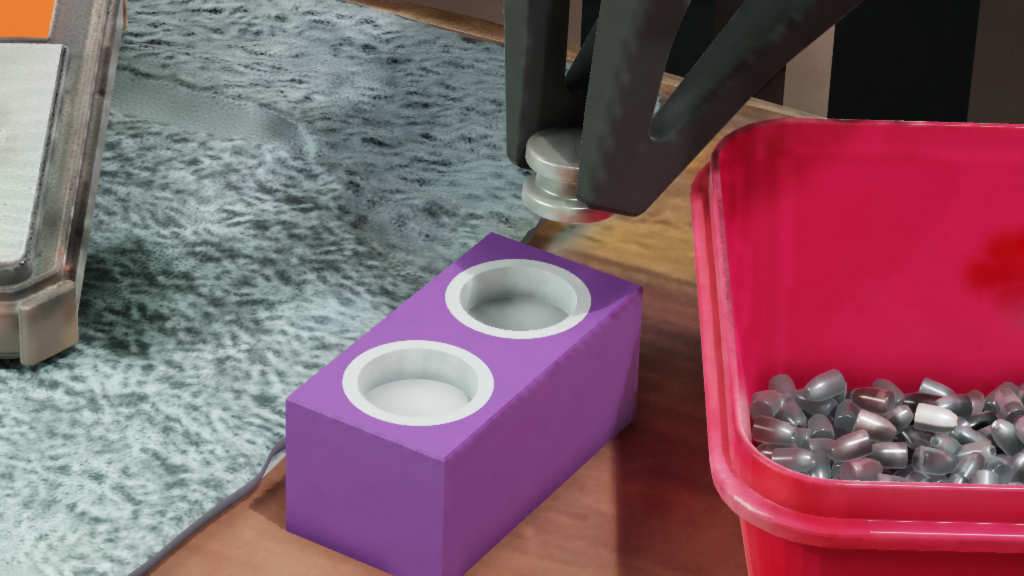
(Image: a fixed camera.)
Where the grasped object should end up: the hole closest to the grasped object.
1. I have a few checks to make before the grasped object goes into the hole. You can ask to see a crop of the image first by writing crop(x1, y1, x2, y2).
crop(420, 130, 750, 460)
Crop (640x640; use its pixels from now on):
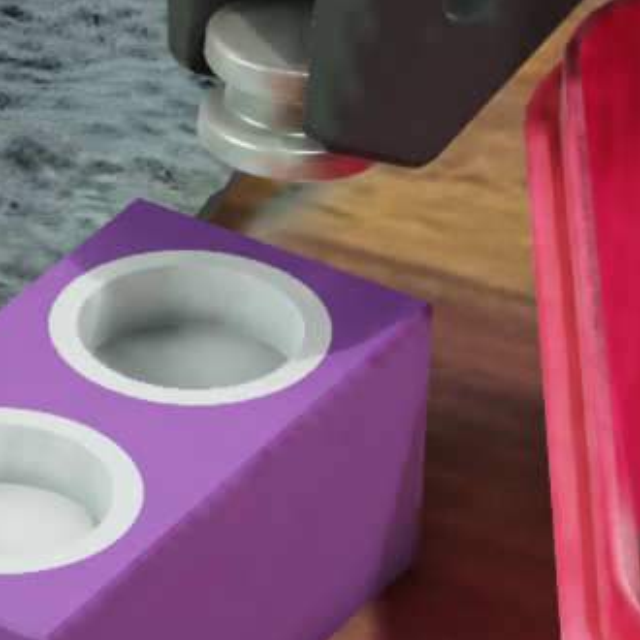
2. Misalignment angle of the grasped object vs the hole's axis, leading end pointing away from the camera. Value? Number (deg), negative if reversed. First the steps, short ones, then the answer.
Leading end at (292, 141)
10 mm back along its center line: (301, 39)
If it were straight, that would be at (296, 44)
The difference has a component of 5.6 px away from the camera
At about 5.79 px/mm, that's 5.6 / 5.79 = 1.0 mm
Its rear end leans asin(1.0 / 10) = 6° that way, so its leading end points toward the camera
Answer: -6
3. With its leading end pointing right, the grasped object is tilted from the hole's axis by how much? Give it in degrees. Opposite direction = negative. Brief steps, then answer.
Leading end at (292, 141)
10 mm back along its center line: (301, 39)
If it were straight, that would be at (296, 44)
The difference has a component of 5.1 px right
At about 11.34 px/mm, that's 5.1 / 11.34 = 0.4 mm
Its rear end leans asin(0.4 / 10) = 2° that way, so its leading end points left
Answer: -2
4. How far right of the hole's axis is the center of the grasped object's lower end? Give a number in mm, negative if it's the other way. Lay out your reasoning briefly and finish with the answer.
Leading end at (292, 141), hole at (190, 326)
Gap along the axis ≈ 22.3 mm
Pushed straight in, it lands at (282, 351)
Its miss has a component of 93.1 px right
Scale that way ≈ 11.01 px/mm
Offset = 93.1 / 11.01 = 8.5 mm
Answer: 8.5
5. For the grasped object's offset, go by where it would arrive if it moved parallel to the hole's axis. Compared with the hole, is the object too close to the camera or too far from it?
Too close
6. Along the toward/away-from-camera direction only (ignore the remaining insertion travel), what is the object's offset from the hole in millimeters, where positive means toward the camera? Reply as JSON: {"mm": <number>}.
{"mm": 3.5}
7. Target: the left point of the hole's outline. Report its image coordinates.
(76, 321)
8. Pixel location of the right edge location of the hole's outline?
(304, 330)
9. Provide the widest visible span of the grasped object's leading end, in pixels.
190
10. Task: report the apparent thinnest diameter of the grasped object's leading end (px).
83
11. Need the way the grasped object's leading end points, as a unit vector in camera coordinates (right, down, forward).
[-0.08, 0.89, 0.46]
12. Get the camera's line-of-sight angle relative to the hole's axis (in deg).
57
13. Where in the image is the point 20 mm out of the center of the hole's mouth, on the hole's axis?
(197, 139)
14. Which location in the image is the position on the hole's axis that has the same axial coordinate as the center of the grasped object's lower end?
(198, 116)
